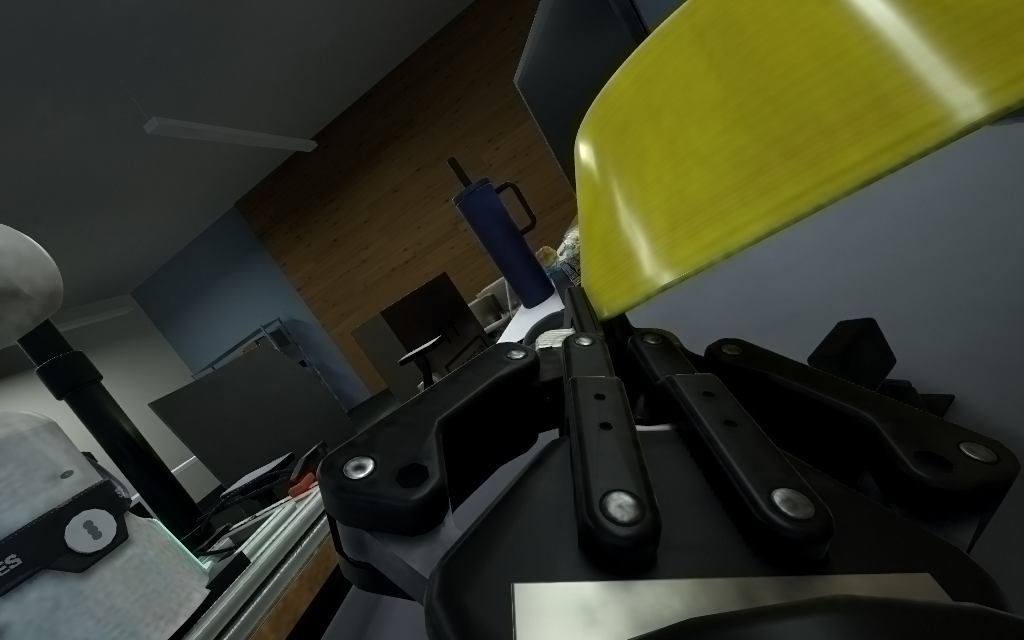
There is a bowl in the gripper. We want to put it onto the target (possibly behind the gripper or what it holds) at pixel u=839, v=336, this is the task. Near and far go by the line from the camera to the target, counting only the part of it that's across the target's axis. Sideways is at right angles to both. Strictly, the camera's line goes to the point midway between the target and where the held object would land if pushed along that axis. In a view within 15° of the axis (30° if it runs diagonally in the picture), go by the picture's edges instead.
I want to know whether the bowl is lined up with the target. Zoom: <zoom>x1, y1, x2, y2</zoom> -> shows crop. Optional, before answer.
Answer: <zoom>394, 0, 1024, 630</zoom>
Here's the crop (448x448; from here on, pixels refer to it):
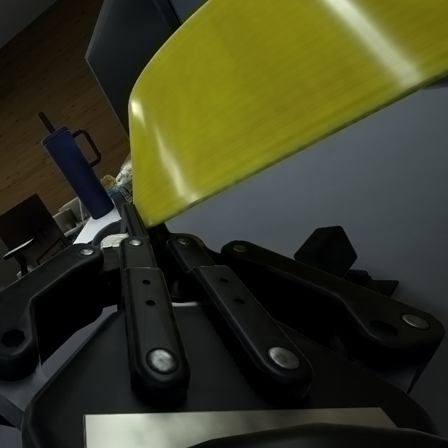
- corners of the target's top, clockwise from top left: (315, 226), (341, 223), (318, 254), (291, 255)
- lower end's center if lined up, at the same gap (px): (271, 156)
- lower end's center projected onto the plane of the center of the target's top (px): (349, 244)
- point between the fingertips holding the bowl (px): (137, 221)
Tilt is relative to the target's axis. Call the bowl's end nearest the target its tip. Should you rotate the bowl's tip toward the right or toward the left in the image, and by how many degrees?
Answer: Toward the left, 2°
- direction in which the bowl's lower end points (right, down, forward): [0.46, 0.89, -0.09]
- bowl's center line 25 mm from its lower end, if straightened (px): (276, 105)
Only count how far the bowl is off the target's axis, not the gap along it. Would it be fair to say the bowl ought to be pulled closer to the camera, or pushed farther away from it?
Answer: pushed
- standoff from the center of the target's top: 54.3 mm
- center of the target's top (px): (316, 239)
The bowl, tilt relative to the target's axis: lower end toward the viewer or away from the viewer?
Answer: toward
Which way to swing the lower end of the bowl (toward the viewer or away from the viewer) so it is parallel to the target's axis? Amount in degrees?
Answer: 15° away
